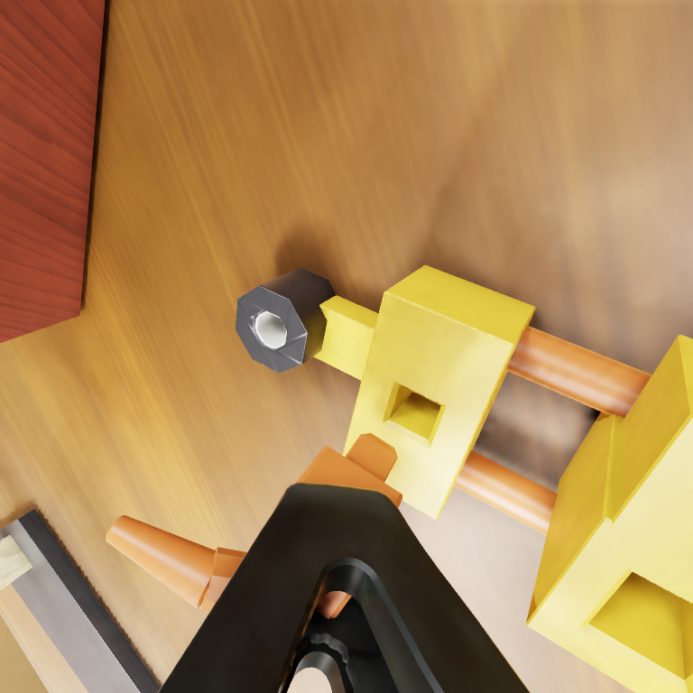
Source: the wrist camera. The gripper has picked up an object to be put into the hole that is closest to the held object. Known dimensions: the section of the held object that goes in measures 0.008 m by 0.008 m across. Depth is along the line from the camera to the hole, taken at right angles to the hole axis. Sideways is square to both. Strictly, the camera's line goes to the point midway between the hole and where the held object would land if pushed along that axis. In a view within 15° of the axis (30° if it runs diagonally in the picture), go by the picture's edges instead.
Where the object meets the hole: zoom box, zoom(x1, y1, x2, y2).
zoom(320, 360, 460, 500)
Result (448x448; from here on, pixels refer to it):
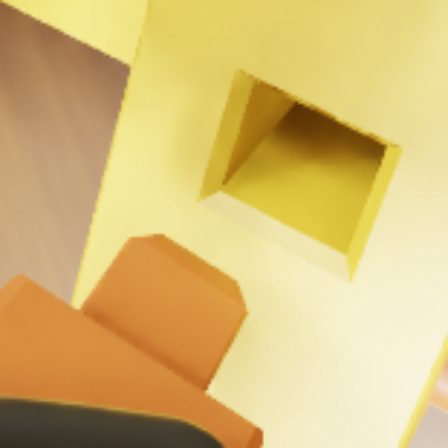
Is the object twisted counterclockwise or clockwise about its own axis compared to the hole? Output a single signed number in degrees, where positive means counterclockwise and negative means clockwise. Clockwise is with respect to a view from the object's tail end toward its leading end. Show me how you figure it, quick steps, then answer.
Across its leading end, its midline runs from (134, 255) to (231, 316)
Matched to the hole, that would run from (131, 262) to (234, 310)
So it's rolled about 10° clockwise
Final answer: -10
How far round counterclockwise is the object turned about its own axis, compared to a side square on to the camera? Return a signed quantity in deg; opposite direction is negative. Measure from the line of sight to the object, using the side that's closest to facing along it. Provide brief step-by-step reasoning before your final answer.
Across its leading end, its midline runs from (134, 255) to (231, 316)
Square to the camera, that would run from (135, 254) to (231, 317)
So it's rolled about 1° counterclockwise
Final answer: 1
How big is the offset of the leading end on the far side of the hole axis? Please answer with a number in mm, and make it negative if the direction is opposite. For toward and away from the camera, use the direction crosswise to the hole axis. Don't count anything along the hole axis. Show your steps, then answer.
Leading end at (182, 285), hole at (294, 177)
Gap along the axis ≈ 6.1 mm
Pushed straight in, it lands at (225, 233)
Its miss has a component of 87.3 px to the far side
Scale that way ≈ 12.38 px/mm
Offset = 87.3 / 12.38 = 7.1 mm
Final answer: 7.1
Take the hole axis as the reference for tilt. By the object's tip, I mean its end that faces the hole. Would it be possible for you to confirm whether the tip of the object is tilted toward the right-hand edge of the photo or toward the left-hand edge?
It is tilted toward the left-hand edge.
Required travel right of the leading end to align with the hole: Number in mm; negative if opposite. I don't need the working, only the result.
1.1
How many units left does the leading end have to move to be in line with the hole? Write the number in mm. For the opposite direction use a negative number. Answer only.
-1.1
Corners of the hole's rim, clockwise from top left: (243, 79), (390, 151), (344, 272), (206, 200)
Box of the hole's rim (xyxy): [206, 79, 390, 272]
